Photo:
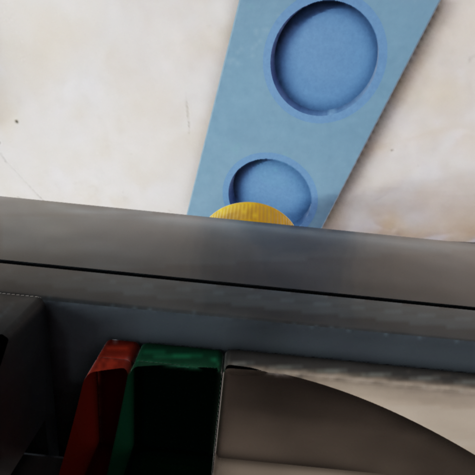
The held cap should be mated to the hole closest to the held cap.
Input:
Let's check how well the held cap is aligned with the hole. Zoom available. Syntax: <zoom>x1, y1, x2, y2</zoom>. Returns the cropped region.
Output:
<zoom>130, 90, 350, 310</zoom>
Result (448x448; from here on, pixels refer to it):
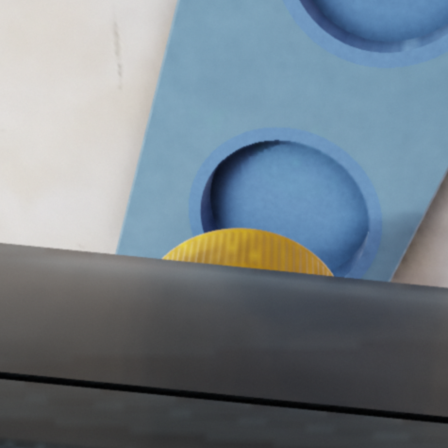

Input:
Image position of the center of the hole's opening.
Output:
(282, 221)

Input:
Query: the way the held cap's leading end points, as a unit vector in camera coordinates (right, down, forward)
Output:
[0.08, -0.52, 0.85]

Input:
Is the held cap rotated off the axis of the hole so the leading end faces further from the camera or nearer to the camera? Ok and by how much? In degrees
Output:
Further, 5 degrees

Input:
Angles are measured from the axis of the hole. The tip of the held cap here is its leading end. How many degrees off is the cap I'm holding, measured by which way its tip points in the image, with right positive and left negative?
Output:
-10°

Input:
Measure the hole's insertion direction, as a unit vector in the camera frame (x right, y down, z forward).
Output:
[0.26, -0.53, 0.81]

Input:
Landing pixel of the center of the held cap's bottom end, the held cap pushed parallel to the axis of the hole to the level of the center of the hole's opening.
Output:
(289, 210)

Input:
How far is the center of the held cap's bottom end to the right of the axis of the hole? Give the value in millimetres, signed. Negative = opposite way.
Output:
0

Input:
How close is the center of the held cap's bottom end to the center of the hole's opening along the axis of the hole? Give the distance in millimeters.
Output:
36 mm

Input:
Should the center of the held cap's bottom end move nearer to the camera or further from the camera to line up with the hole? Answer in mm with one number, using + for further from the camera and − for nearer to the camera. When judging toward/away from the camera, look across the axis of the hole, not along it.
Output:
+3
